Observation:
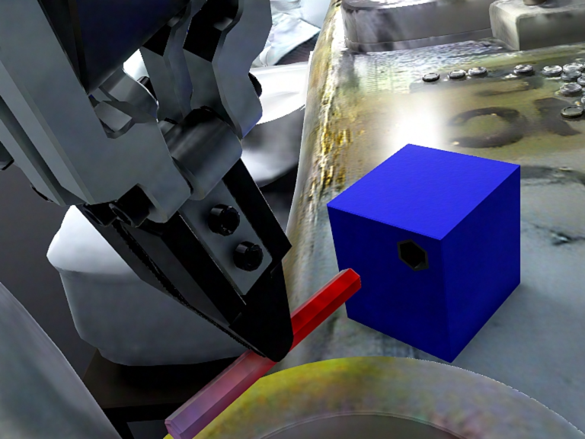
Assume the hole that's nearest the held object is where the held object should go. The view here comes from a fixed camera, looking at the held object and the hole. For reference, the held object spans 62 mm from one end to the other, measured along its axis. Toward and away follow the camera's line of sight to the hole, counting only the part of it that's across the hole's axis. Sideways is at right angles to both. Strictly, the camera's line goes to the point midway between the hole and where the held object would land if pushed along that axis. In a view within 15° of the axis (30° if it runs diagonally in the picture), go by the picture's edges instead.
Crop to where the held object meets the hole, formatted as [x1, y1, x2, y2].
[260, 200, 440, 380]
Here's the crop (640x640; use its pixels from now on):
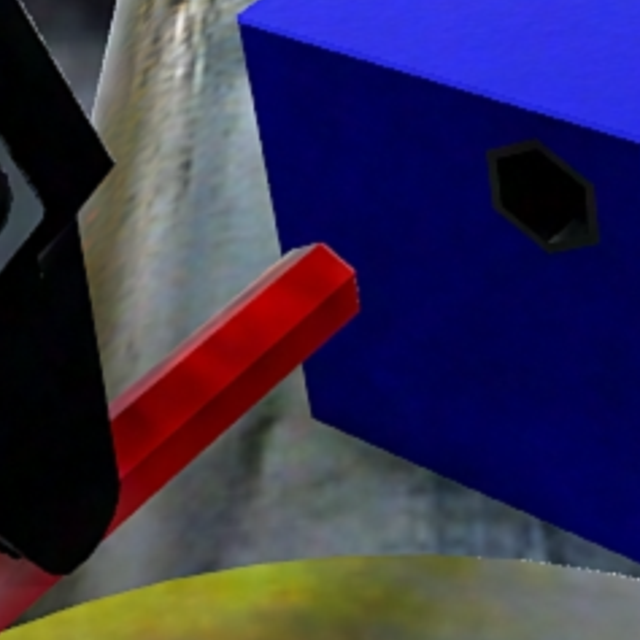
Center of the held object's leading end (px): [330, 276]
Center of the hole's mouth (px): [542, 196]
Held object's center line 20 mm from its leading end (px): [158, 425]
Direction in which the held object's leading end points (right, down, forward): [0.66, -0.48, 0.58]
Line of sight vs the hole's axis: 50°
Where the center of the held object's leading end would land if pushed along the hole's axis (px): [446, 174]
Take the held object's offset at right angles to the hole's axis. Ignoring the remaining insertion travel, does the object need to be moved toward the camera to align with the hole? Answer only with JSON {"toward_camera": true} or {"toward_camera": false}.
{"toward_camera": true}
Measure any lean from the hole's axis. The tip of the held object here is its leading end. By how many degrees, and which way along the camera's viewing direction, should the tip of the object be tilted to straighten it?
2° toward the camera
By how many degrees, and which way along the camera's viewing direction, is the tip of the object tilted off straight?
2° away from the camera
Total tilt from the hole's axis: 2°
